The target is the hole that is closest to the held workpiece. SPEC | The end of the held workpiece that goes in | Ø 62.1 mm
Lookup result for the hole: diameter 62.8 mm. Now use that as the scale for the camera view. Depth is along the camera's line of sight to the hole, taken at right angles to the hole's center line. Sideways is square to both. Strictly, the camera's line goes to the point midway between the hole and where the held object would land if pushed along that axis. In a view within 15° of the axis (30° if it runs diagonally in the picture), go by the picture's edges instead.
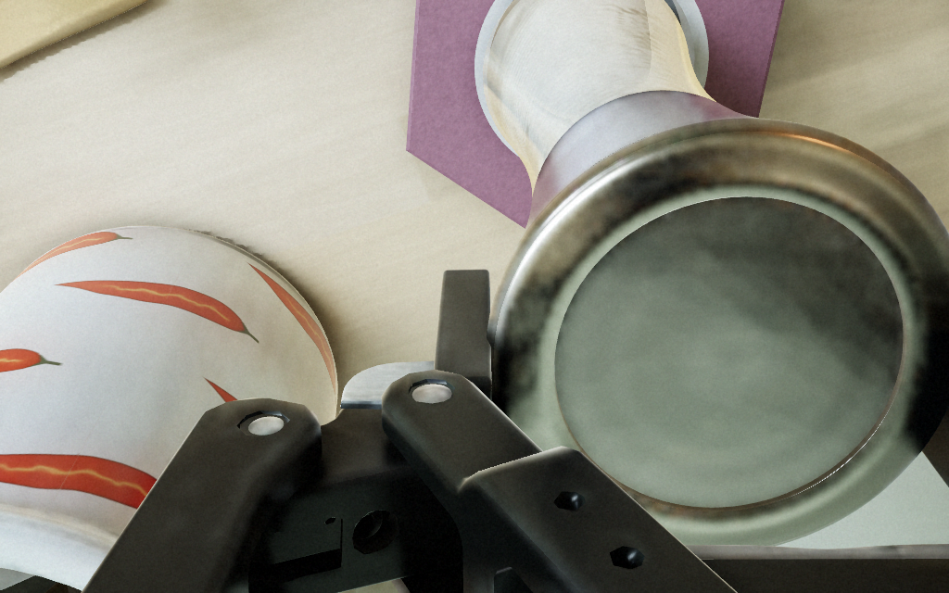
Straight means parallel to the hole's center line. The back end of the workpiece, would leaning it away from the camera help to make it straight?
Yes

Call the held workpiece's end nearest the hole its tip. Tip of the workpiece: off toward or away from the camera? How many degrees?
Away, 3°

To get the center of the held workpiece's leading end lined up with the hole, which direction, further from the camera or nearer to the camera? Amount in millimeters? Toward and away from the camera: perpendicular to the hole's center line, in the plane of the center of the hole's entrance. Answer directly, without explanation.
0 mm
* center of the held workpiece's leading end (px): (585, 74)
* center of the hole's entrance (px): (591, 67)
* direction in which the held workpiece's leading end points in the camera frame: [0.00, -0.40, 0.92]
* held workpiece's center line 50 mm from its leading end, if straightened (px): (608, 125)
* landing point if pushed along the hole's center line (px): (584, 71)
